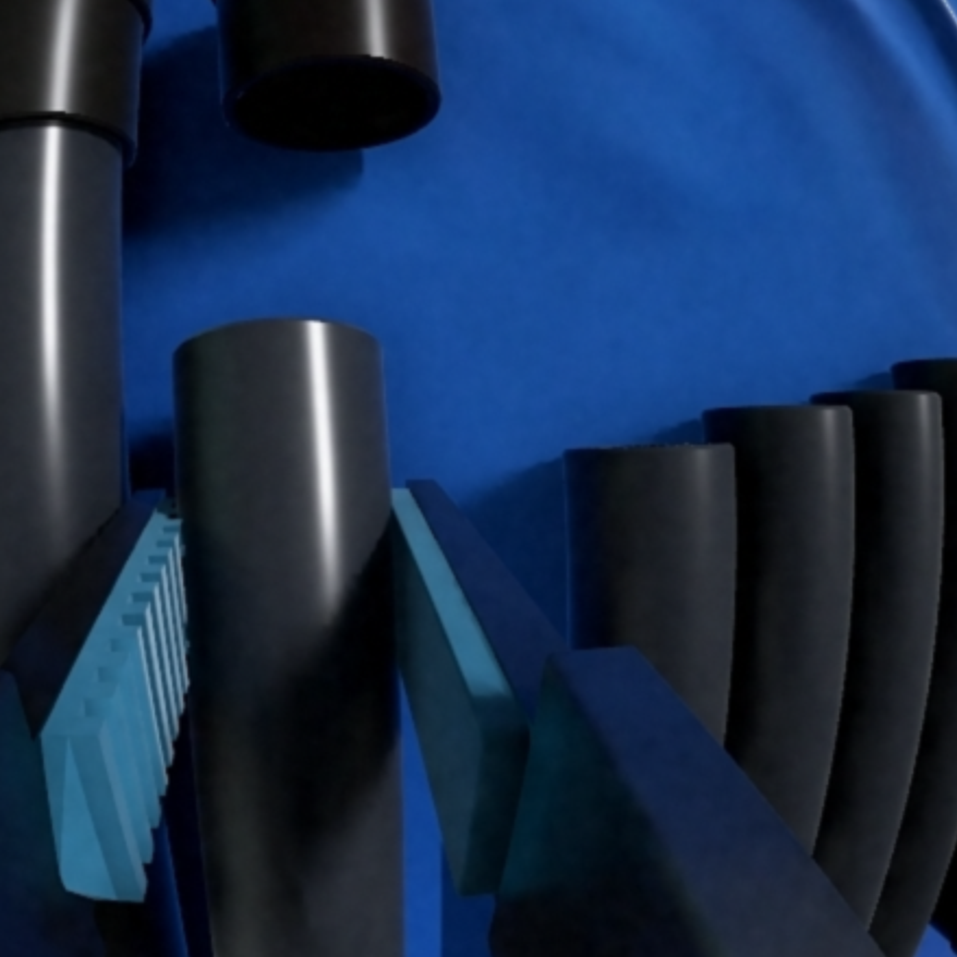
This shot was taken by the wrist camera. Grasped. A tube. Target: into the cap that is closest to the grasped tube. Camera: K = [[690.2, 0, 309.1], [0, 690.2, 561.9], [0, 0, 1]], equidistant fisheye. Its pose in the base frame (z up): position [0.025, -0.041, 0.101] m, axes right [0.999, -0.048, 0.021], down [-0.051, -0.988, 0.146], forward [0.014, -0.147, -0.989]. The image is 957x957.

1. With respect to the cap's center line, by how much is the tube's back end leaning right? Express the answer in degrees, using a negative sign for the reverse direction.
0
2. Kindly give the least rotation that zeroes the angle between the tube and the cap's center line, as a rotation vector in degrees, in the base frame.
[9, 0, 0]
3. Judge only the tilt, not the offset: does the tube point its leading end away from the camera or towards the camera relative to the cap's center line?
away
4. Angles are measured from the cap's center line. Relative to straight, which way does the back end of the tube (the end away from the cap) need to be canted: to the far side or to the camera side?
Far side
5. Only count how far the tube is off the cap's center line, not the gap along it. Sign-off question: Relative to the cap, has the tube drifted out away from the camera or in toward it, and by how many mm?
In toward the camera, 3 mm
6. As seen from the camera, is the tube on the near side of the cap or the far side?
near
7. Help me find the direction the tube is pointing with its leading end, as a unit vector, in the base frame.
[0.00, 0.99, -0.14]
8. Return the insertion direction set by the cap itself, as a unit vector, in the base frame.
[0.00, 1.00, 0.01]
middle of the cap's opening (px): (331, 109)
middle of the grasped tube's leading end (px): (277, 350)
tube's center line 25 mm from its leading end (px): (287, 559)
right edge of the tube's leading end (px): (381, 346)
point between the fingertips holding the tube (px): (287, 550)
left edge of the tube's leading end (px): (174, 358)
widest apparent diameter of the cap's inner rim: 193 px
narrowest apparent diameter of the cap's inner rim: 85 px
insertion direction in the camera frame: [-0.05, -0.99, -0.16]
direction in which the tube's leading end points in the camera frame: [-0.05, -1.00, -0.01]
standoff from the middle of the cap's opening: 34 mm
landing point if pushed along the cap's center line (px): (266, 101)
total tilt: 9 degrees
